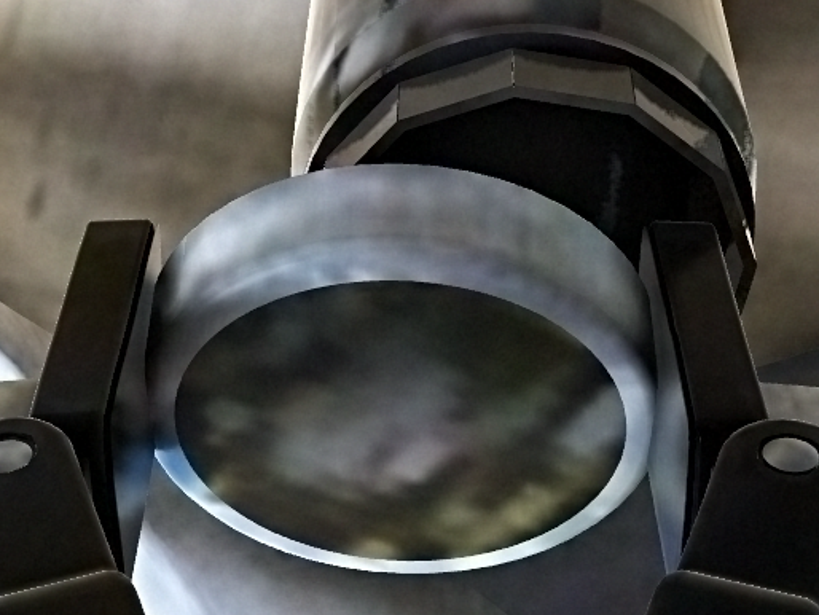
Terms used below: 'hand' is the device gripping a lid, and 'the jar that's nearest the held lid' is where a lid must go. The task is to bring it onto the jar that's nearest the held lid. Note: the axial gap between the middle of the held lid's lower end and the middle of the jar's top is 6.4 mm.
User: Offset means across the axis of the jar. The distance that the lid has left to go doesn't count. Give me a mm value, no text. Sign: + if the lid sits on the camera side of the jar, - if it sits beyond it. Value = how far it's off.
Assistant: -3.3

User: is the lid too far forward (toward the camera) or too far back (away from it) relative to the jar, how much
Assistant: too far back, 3.3 mm

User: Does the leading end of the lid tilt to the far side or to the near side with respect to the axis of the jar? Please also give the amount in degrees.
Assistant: Near side, 12 degrees

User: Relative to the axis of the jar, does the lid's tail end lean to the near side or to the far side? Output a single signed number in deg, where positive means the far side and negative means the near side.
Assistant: 12

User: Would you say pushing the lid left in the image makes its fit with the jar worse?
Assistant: Yes

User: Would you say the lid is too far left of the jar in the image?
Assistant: Yes

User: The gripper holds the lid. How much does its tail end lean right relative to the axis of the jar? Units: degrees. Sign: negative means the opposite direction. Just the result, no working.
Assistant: -1
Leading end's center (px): (401, 341)
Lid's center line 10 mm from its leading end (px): (398, 416)
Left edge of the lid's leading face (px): (146, 338)
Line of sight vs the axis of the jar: 36 degrees
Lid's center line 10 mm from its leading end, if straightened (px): (399, 401)
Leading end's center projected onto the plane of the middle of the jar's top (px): (403, 304)
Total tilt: 12 degrees
